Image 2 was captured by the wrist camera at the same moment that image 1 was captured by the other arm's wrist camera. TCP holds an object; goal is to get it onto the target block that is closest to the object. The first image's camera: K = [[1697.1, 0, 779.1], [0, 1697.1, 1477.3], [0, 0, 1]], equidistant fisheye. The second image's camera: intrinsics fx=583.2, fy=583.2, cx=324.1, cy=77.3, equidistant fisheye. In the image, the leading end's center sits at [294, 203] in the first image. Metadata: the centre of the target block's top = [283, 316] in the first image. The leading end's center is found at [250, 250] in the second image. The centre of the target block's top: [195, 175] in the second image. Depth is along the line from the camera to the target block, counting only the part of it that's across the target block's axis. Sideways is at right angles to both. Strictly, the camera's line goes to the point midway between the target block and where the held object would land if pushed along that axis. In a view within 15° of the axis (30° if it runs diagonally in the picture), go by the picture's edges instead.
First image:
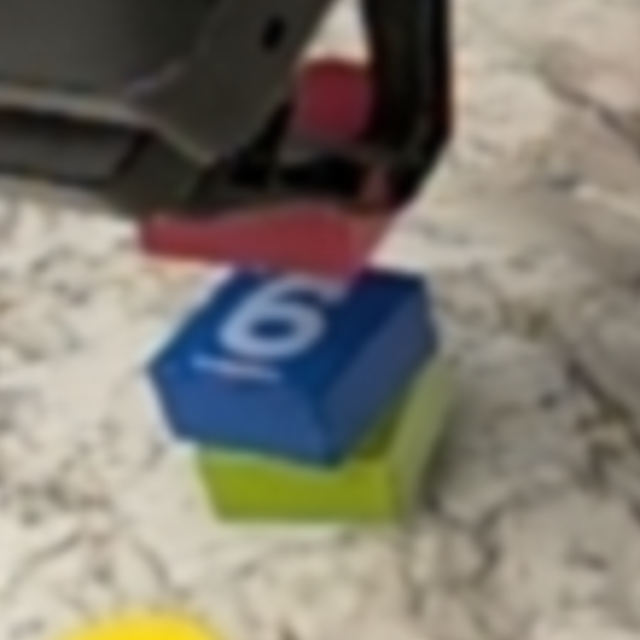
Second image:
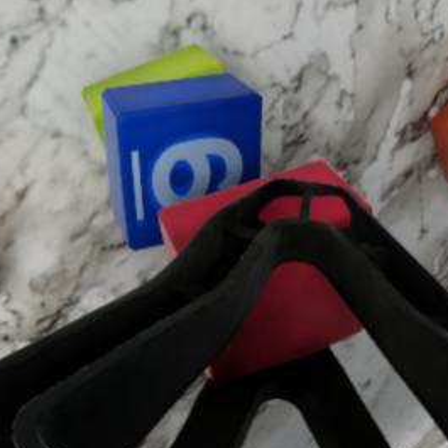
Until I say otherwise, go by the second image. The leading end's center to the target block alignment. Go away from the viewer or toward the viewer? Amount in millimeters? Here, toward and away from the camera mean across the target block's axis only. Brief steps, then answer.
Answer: The second image: leading end at [250, 250], target block at [195, 175]
The first image: leading end at [294, 203], target block at [283, 316]
Let g be the gap along the axis, d the offset away from the second image's camera, and s the offset to the right in the second image
s ≈ -0.9 mm
In the second image it looks 16.1 mm out along the axis: 0.57 g + 0.82 d + 0.01 s = 16.1
In the first image it looks 15.0 mm out along the axis: 0.8 g - 0.12 d + 0.58 s = 15.0
Solving: g = 20.2 mm, d = 5.6 mm
Answer: 5.6 mm toward
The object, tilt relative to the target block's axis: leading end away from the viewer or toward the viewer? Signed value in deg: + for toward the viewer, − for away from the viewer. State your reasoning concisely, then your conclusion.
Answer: Leading end at [250, 250]
10 mm back along its center line: [275, 287]
If it were straight, that would be at [277, 282]
The difference has a component of 2.5 px away from the viewer
At about 4.15 px/mm, that's 2.5 / 4.15 = 0.6 mm
Its tail end leans asin(0.6 / 10) = 3° that way, so its leading end points toward the viewer
Answer: +3
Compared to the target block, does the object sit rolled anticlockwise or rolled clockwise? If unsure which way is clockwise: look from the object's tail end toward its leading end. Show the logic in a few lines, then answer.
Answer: Across its leading end, its midline runs from [170, 277] to [323, 223]
Matched to the target block, that would run from [169, 269] to [323, 231]
So it's rolled about 7° anticlockwise
Answer: anticlockwise
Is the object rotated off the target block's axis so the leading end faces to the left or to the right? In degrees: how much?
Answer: 4° right
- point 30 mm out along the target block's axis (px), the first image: [237, 151]
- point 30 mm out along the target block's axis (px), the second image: [265, 259]
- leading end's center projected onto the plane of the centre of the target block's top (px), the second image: [206, 196]
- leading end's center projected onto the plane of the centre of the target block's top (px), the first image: [323, 312]
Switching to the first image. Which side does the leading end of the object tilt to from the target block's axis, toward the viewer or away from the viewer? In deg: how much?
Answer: 5° away
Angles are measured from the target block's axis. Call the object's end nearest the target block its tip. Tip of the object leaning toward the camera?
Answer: No
